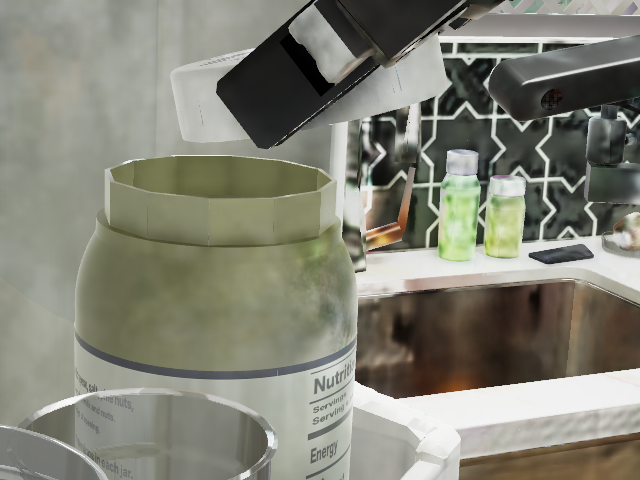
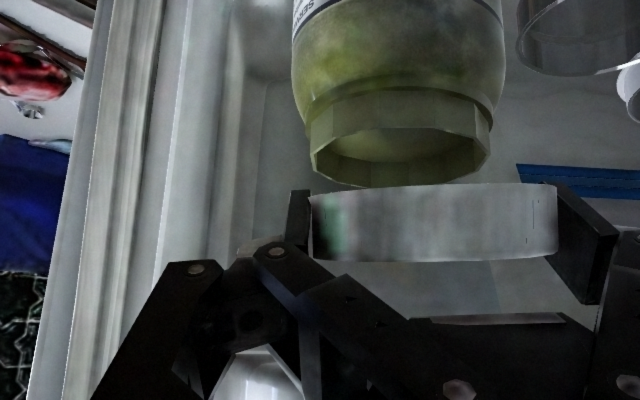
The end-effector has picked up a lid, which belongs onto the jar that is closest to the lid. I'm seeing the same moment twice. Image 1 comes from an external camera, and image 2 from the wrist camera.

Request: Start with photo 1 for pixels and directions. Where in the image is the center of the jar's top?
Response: [220, 174]
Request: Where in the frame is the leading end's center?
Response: [314, 111]
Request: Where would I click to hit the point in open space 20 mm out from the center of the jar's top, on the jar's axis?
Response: [221, 106]
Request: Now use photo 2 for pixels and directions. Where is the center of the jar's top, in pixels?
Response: [397, 163]
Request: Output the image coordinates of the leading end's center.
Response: [425, 194]
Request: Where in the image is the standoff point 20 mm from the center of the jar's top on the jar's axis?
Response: [398, 213]
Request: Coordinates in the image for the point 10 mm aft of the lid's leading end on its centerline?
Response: [426, 225]
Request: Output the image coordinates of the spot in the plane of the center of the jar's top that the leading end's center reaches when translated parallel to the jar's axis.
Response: [422, 132]
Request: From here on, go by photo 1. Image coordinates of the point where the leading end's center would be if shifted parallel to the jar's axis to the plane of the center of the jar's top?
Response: [312, 186]
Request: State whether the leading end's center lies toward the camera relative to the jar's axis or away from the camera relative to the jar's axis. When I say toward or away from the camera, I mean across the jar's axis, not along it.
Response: Toward
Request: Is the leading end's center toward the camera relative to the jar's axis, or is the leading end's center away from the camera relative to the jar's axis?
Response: Toward
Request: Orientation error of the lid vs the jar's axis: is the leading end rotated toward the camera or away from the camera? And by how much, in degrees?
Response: Toward, 2 deg
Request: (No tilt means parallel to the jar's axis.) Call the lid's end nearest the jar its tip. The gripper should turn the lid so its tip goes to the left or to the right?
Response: So the tip goes to the left.
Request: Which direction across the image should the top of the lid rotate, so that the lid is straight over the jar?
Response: Right
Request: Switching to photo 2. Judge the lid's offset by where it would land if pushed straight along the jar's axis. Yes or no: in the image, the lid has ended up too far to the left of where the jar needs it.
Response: No
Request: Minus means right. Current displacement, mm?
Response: -9 mm
